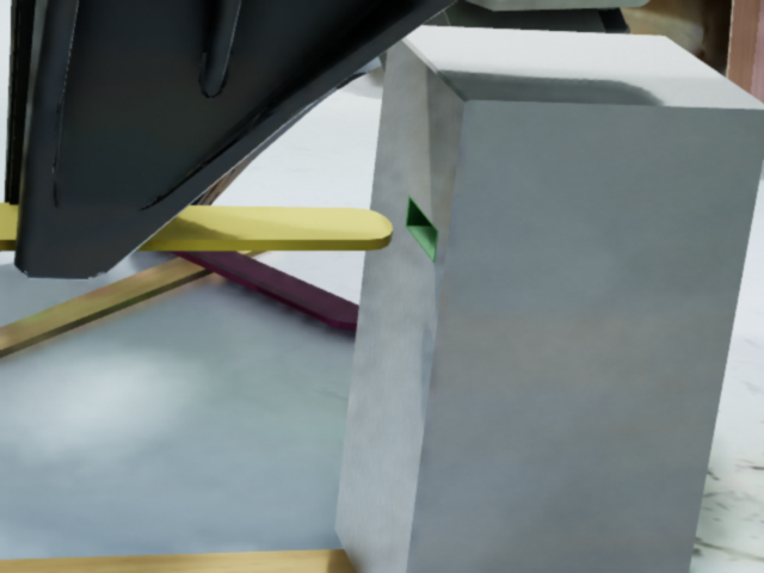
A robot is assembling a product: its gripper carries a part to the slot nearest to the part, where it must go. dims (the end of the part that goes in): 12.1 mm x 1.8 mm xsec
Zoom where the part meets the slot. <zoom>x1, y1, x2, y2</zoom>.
<zoom>130, 20, 480, 370</zoom>
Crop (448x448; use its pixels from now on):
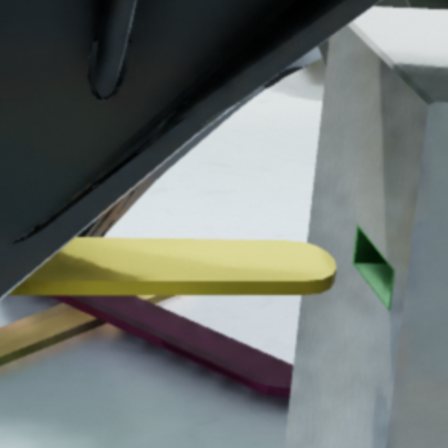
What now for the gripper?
Twist the part 4.2° counterclockwise, as seen from its rear end. Then push it straight in.
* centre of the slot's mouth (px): (373, 266)
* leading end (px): (333, 266)
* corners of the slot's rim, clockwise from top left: (358, 227), (393, 270), (388, 307), (354, 263)
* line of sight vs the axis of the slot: 73.0°
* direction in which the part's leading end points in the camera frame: [0.96, 0.00, 0.29]
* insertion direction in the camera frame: [0.96, 0.01, 0.27]
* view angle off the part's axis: 72.7°
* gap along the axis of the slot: 0.48 cm
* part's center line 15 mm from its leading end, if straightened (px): (208, 265)
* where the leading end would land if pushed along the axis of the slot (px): (373, 267)
